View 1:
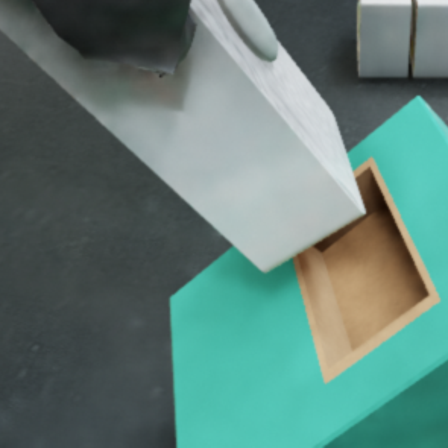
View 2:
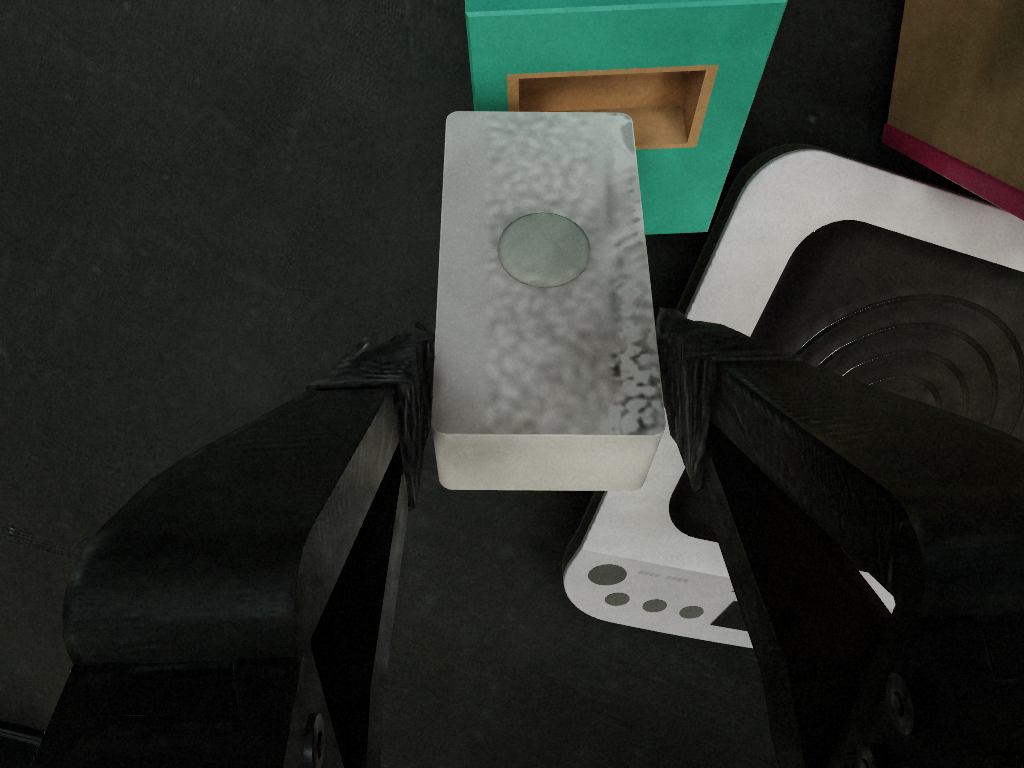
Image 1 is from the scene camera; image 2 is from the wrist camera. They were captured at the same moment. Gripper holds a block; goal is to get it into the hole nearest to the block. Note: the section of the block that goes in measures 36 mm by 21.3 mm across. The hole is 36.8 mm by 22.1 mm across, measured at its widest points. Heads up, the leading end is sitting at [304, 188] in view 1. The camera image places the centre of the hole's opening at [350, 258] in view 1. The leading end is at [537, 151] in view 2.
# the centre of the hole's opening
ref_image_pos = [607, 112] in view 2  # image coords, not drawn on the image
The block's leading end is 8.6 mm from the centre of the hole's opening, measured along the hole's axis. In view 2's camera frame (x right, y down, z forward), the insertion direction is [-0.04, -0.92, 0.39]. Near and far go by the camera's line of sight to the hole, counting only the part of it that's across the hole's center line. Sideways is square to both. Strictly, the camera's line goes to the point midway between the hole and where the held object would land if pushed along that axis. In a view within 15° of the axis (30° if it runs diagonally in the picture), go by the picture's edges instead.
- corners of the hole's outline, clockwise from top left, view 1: [290, 230], [370, 166], [429, 295], [328, 369]
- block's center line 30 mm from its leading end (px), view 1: [208, 80]
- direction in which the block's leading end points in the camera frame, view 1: [0.50, 0.63, 0.59]
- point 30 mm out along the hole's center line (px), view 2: [620, 236]
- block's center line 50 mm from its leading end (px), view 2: [541, 359]
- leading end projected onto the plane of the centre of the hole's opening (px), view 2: [535, 118]
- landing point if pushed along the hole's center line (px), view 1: [331, 210]
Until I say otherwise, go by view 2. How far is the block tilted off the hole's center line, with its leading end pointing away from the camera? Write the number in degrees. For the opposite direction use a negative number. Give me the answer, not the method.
8
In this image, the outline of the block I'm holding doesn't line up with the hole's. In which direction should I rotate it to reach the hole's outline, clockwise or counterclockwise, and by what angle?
Counterclockwise, 2°.
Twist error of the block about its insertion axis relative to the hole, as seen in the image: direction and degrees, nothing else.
clockwise 2°
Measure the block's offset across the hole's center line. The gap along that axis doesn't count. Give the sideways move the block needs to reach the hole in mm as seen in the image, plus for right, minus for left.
+15 mm
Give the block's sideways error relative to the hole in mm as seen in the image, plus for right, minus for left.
-15 mm
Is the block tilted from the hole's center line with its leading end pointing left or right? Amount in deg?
right, 1 degree
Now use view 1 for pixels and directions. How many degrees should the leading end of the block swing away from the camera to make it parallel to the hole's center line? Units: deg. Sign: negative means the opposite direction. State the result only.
-1
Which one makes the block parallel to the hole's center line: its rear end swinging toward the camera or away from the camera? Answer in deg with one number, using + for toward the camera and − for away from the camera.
-1
